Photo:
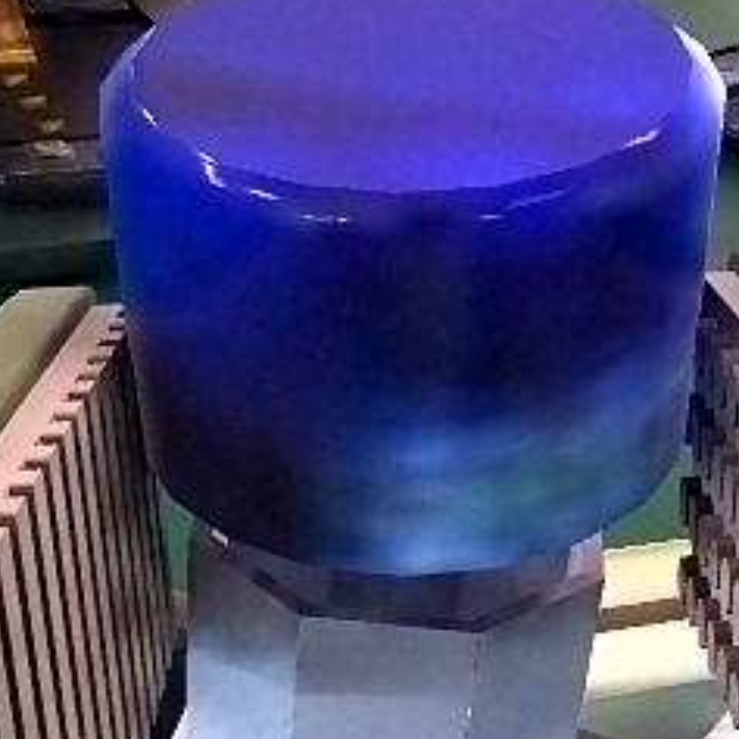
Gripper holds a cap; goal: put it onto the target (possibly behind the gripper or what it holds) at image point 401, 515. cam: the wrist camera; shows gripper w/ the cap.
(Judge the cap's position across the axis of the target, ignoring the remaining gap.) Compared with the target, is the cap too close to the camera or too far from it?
Too close

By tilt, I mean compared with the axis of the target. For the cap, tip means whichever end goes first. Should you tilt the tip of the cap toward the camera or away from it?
toward

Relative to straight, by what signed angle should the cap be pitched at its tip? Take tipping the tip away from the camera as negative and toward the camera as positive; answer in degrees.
+6°

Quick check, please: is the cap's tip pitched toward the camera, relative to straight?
No

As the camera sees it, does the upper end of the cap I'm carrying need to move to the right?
Yes

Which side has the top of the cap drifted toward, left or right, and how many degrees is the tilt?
Left, 5°

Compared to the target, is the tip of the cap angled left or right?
Right.
